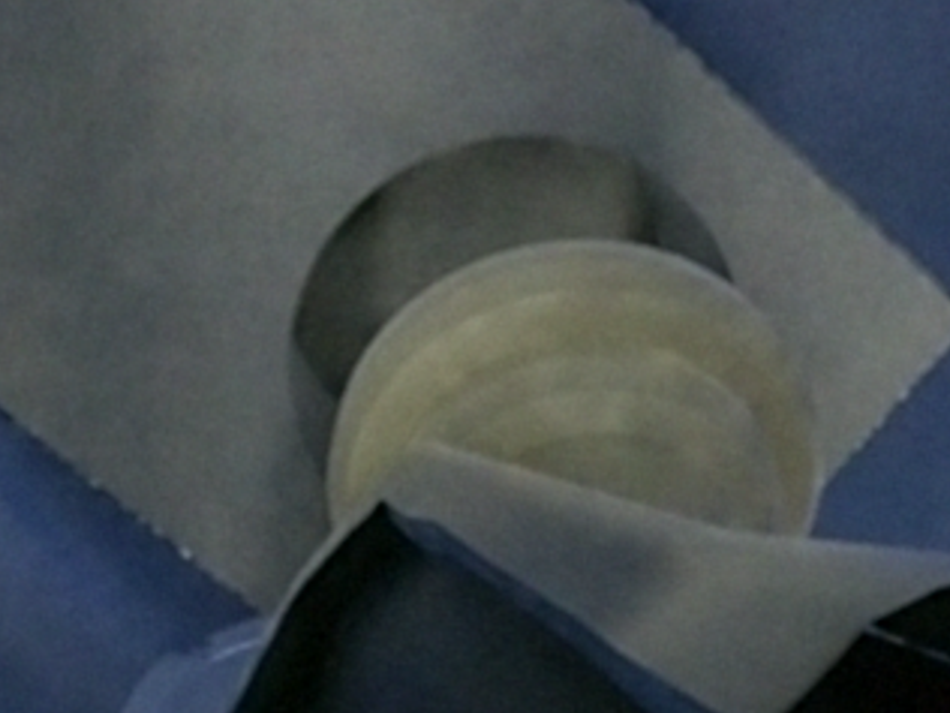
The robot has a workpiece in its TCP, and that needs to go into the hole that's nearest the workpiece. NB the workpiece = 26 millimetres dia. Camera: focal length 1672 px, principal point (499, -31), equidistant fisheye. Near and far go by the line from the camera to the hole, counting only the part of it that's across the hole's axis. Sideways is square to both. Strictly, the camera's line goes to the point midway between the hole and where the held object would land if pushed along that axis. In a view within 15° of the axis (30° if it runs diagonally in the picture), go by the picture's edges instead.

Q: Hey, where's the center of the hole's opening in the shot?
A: (519, 360)
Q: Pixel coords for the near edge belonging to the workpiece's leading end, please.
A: (467, 261)
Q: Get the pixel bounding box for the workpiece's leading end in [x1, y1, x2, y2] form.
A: [332, 235, 806, 647]
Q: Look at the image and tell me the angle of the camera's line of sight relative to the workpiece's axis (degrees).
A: 30°
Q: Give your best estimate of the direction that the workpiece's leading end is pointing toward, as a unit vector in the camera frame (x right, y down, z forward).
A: [-0.05, -0.22, 0.97]
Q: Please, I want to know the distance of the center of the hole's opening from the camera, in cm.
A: 11.2 cm
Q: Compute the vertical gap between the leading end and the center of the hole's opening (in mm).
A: 22 mm
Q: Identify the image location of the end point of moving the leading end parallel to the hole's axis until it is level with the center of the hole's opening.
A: (510, 338)
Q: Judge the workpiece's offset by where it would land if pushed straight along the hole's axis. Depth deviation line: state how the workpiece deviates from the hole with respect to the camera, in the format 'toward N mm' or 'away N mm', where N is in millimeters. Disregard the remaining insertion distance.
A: toward 2 mm
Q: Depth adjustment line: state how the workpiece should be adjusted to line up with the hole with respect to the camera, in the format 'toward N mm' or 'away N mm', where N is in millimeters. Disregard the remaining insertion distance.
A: away 2 mm
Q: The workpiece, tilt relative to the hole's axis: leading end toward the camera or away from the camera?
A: toward
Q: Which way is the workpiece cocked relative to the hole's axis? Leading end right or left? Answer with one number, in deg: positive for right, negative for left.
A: 8
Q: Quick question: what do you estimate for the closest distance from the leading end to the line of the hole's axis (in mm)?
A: 2 mm
